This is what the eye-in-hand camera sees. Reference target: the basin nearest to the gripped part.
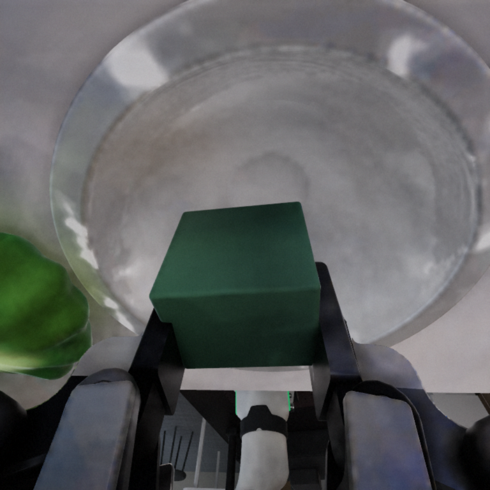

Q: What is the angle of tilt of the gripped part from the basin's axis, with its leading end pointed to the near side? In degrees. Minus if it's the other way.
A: 0
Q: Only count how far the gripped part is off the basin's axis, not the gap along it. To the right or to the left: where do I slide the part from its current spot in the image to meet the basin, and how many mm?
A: To the right, 9 mm
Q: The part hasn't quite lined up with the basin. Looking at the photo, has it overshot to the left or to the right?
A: It has overshot to the left.
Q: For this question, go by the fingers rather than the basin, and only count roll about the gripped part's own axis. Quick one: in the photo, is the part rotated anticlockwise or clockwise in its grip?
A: It's rotated anticlockwise in its grip.
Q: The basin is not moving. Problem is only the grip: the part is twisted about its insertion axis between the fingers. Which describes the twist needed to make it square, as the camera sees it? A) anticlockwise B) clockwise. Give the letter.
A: B
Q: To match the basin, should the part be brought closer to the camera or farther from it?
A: Farther
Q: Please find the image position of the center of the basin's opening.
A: (272, 268)
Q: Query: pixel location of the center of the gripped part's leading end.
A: (246, 244)
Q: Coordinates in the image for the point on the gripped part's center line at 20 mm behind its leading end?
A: (243, 287)
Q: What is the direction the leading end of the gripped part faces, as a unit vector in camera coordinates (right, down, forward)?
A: [0.04, -0.62, 0.79]
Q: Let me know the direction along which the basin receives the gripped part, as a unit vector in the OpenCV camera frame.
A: [0.03, -0.62, 0.78]
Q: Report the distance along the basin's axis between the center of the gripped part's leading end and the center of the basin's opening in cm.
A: 0.6 cm
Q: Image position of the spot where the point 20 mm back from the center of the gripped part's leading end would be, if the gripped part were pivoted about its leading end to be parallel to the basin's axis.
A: (244, 287)
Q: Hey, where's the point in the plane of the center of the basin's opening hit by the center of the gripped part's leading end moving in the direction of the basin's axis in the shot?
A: (246, 234)
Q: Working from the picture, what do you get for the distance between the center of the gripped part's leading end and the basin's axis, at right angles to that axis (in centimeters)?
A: 1.9
